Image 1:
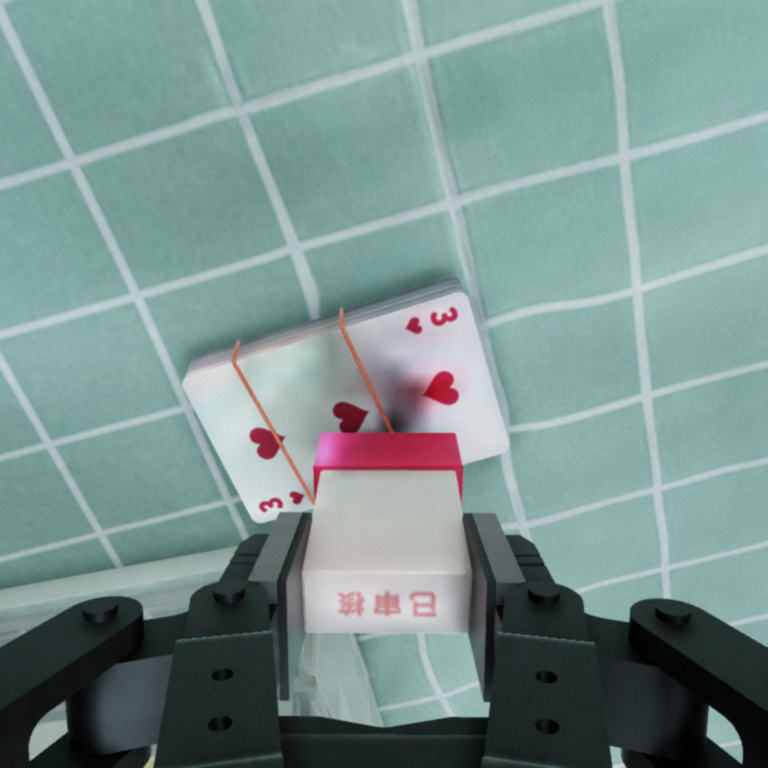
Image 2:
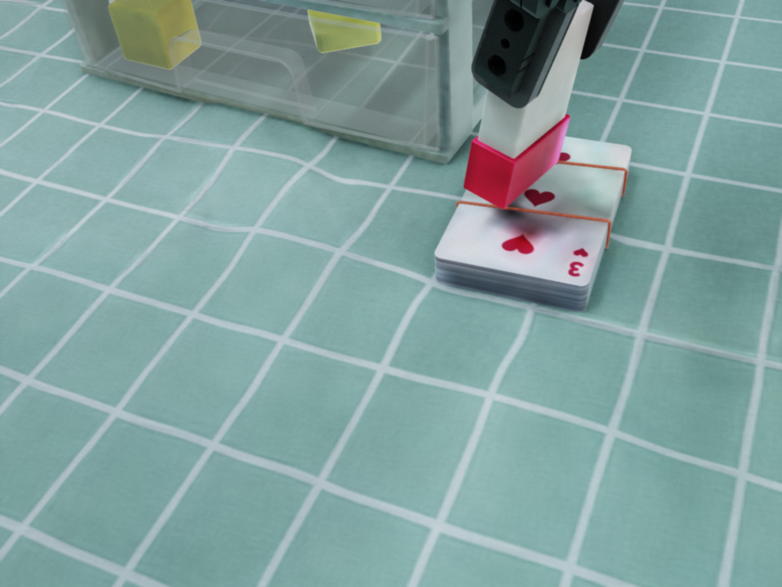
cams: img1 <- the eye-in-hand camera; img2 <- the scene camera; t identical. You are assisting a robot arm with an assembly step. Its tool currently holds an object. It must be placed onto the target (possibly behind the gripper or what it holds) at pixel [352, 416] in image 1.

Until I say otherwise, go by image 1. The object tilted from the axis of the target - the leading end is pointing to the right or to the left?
Right

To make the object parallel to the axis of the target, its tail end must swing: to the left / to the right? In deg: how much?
Right, 3°

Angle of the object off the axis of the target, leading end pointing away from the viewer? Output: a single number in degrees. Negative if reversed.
+8

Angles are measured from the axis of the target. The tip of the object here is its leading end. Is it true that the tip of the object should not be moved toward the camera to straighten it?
No

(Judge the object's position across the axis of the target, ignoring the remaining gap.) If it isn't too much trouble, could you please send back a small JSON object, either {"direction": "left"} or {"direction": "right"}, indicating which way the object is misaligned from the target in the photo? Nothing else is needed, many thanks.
{"direction": "right"}

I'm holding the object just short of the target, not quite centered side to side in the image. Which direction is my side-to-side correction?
Leftward.

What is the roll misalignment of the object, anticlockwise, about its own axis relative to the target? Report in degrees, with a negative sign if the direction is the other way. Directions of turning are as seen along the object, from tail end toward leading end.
-18

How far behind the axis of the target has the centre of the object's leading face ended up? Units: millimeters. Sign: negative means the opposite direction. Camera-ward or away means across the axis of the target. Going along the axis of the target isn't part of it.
+6.5

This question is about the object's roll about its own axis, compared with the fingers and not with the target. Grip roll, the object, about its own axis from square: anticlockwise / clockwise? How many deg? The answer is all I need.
0°
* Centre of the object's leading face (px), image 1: [388, 460]
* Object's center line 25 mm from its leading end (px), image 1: [388, 505]
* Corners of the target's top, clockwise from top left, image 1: [176, 377], [465, 284], [512, 452], [255, 528]
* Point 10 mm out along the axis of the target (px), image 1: [352, 434]
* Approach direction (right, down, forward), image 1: [-0.06, -0.47, 0.88]
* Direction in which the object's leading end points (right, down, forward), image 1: [0.01, -0.34, 0.94]
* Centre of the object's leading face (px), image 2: [511, 174]
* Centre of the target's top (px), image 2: [538, 198]
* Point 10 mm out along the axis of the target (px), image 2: [539, 176]
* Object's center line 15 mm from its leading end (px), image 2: [519, 141]
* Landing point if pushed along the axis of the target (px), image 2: [510, 206]
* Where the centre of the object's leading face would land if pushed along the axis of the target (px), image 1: [385, 432]
